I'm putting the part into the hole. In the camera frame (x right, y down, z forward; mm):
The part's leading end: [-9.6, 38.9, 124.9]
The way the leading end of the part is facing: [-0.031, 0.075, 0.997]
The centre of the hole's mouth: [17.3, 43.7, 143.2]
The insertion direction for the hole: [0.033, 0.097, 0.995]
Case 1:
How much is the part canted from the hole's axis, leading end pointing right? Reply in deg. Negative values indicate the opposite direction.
-4

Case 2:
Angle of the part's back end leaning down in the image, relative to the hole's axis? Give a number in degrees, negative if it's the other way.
1

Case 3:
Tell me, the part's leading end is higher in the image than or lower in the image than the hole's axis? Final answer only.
higher

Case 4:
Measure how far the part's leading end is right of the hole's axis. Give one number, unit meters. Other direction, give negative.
-0.0263
